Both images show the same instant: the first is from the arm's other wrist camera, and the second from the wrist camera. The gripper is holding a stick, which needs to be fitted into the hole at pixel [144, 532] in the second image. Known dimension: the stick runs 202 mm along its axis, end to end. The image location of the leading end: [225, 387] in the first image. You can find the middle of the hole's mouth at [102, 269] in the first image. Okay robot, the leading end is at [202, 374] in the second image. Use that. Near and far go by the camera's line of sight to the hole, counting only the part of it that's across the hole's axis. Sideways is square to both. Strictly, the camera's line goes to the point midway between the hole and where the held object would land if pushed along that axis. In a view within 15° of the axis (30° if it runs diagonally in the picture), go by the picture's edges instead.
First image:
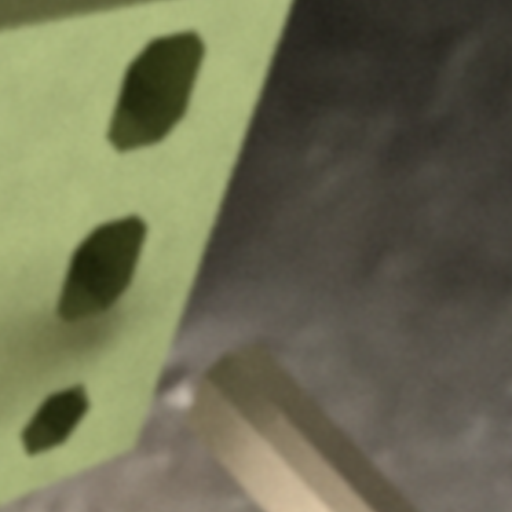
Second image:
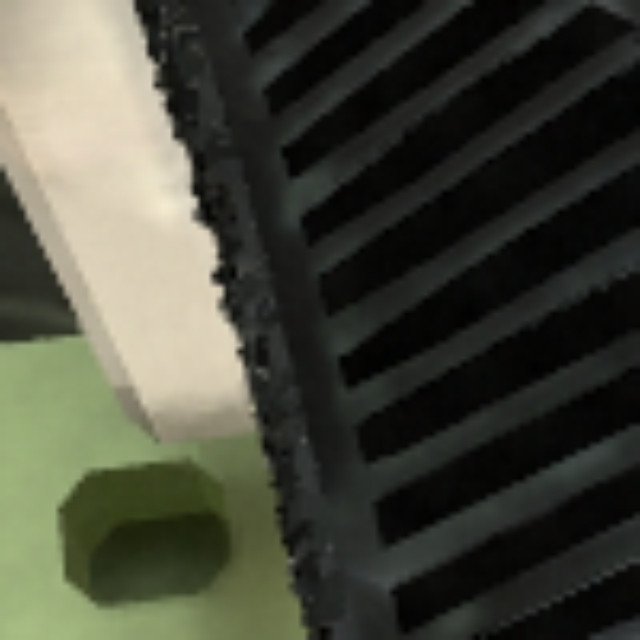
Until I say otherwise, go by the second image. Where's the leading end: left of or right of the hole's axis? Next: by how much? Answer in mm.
7.8 mm right
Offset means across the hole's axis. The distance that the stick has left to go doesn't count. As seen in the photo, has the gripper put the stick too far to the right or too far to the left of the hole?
It has put it too far to the right.
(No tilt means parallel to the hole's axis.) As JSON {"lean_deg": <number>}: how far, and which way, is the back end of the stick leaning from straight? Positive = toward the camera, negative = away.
{"lean_deg": 5}
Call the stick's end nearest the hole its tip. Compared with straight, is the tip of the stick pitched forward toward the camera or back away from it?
The tip is pitched back away from the camera.
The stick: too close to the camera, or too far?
Too far
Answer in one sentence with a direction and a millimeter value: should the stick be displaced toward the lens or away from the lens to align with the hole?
It should be displaced 4.3 mm toward the lens.
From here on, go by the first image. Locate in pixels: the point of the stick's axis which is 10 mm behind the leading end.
[291, 458]
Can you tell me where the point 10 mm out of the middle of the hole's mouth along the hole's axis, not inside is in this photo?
[174, 336]
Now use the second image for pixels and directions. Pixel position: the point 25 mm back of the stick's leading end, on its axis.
[167, 283]
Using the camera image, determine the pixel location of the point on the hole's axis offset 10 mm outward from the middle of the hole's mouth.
[125, 494]
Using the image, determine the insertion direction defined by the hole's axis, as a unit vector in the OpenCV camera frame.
[0.08, 0.35, 0.93]
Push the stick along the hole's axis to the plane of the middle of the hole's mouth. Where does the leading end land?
[224, 429]
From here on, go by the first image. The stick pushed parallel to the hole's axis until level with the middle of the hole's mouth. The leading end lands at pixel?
[134, 303]
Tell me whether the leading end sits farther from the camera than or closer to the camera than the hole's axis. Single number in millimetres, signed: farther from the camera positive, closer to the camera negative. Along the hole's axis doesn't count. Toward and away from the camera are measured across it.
8.9
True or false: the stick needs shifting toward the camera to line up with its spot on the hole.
True
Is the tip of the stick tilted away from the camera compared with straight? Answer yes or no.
yes
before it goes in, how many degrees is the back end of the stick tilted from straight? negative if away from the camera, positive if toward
+2°
